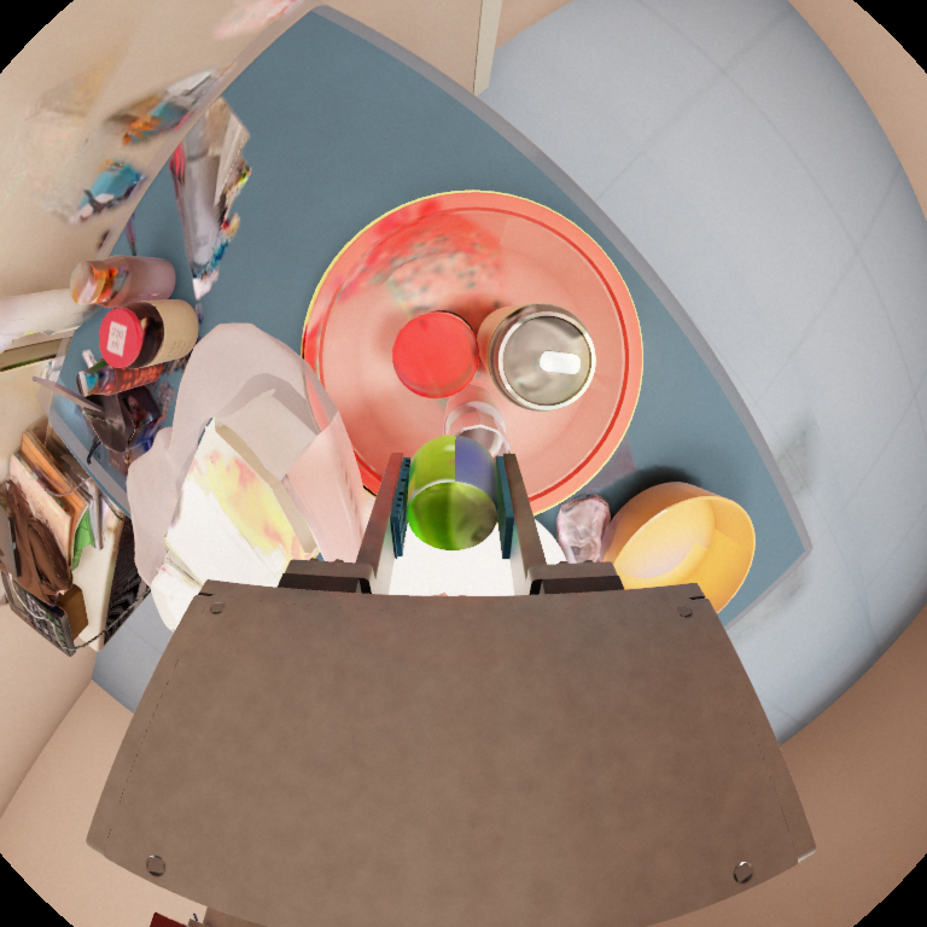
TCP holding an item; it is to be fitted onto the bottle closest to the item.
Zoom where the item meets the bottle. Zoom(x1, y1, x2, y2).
zoom(360, 360, 560, 560)
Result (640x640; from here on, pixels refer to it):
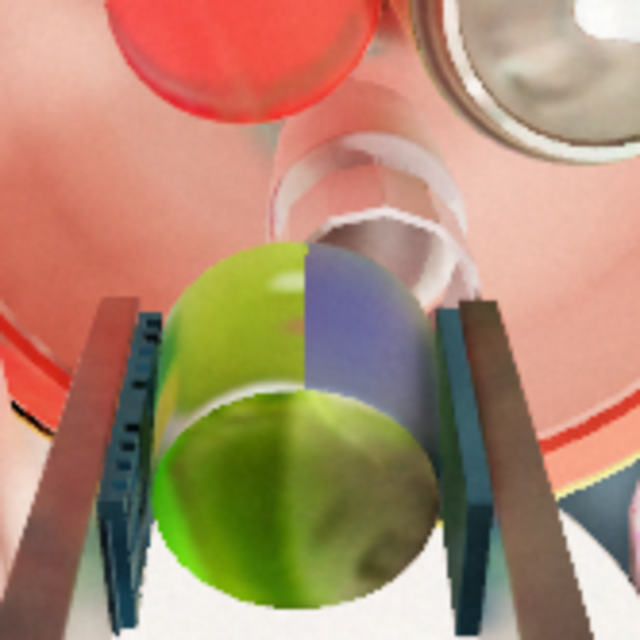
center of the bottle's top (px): (378, 310)
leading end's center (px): (298, 360)
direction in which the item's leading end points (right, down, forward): [-0.01, -0.53, 0.85]
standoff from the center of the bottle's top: 22 mm
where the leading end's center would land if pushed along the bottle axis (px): (299, 310)
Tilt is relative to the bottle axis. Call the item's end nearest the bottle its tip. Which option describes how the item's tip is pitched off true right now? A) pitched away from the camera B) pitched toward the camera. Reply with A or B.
B
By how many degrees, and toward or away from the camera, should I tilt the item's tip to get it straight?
12 degrees, away from the camera.
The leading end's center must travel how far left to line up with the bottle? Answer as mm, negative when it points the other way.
-13
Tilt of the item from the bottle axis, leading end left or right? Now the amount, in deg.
1° right
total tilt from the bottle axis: 12°
